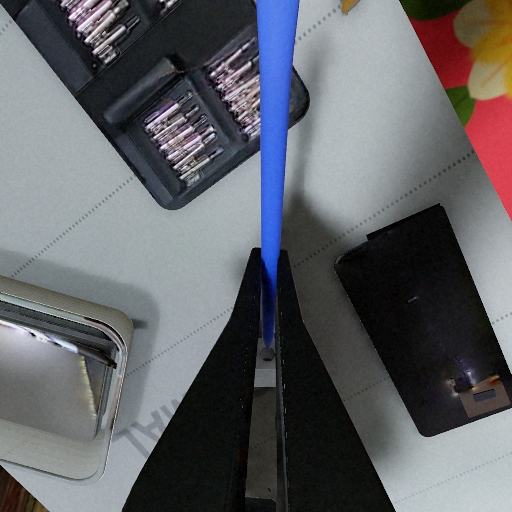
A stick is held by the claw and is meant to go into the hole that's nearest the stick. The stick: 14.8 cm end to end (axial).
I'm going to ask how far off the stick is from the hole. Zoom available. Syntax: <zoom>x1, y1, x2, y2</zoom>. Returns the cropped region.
<zoom>210, 290, 310, 390</zoom>
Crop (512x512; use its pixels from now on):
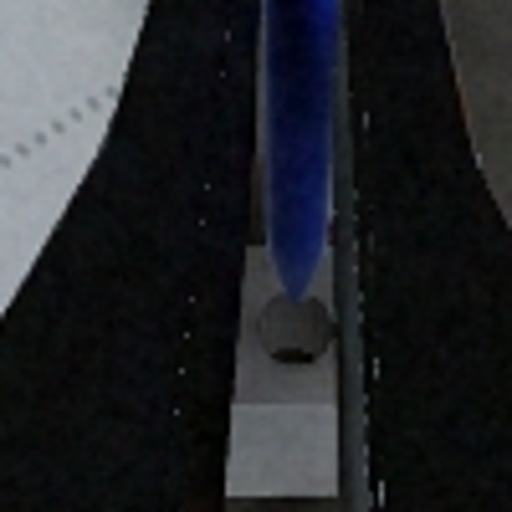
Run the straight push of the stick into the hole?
Yes. It's lined up and straight, so slide it straight in.
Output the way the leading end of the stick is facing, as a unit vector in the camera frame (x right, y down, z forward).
[0.02, 0.65, 0.76]
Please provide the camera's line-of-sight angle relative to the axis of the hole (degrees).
22 degrees
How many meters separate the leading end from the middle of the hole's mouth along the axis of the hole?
0.0078 m
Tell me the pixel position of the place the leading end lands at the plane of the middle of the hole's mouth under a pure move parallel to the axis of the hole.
(293, 325)
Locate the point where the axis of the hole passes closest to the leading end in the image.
(296, 297)
